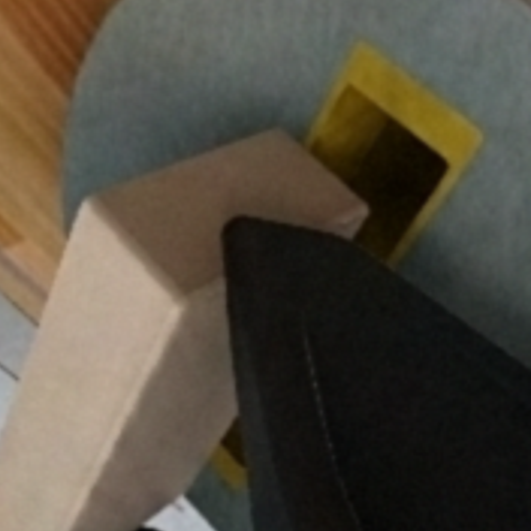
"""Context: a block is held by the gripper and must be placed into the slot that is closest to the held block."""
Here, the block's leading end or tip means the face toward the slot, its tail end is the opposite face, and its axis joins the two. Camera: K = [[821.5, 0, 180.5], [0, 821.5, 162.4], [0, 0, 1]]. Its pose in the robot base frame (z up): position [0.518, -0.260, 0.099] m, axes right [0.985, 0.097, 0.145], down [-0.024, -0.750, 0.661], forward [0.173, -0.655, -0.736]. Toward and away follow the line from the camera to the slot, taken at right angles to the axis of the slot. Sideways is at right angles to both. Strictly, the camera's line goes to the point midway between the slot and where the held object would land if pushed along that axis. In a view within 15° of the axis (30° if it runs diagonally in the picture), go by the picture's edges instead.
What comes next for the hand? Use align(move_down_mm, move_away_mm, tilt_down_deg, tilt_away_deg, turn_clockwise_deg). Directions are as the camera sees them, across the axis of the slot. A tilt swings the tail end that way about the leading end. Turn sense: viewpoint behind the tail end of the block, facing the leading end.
align(0.4, -5.4, 0, 0, -1)
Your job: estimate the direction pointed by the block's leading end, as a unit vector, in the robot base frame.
[0.81, -0.18, -0.56]
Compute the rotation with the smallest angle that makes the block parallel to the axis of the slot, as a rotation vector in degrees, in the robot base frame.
[0, 0, 0]
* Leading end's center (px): (228,334)
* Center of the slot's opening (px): (288,302)
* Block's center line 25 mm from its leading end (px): (73,426)
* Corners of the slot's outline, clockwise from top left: (347,80), (453,165), (243,470), (178,394)
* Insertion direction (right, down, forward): [0.70, -0.25, 0.67]
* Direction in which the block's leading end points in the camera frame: [0.70, -0.25, 0.67]
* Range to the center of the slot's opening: 10.7 cm
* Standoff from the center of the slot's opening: 7 mm
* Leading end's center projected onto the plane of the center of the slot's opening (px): (261,315)
